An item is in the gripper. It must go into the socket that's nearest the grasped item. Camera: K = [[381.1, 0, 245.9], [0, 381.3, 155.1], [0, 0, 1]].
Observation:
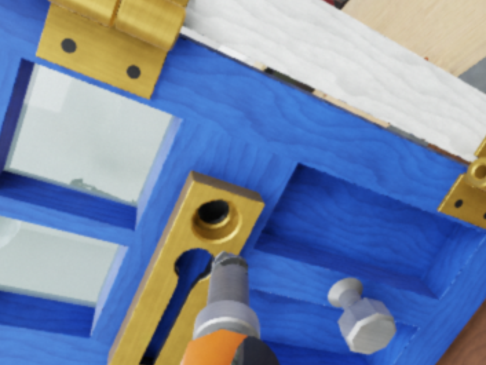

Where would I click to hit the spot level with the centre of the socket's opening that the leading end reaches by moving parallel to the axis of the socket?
(222, 225)
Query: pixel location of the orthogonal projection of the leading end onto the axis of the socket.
(224, 250)
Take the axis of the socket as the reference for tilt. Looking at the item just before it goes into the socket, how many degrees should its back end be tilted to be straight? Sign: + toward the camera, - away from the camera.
-5°
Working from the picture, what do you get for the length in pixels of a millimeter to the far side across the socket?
2.2
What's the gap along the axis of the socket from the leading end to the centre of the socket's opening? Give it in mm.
18.4 mm
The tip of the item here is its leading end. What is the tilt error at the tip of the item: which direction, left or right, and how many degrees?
Right, 11°
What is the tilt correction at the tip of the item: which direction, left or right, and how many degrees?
Left, 11°
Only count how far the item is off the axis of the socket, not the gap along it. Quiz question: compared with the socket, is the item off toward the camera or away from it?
Away from it
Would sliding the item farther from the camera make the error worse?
Yes
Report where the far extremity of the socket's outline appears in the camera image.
(221, 240)
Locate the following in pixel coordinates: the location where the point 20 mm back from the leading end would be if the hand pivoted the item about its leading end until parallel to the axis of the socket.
(242, 296)
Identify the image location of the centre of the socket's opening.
(216, 221)
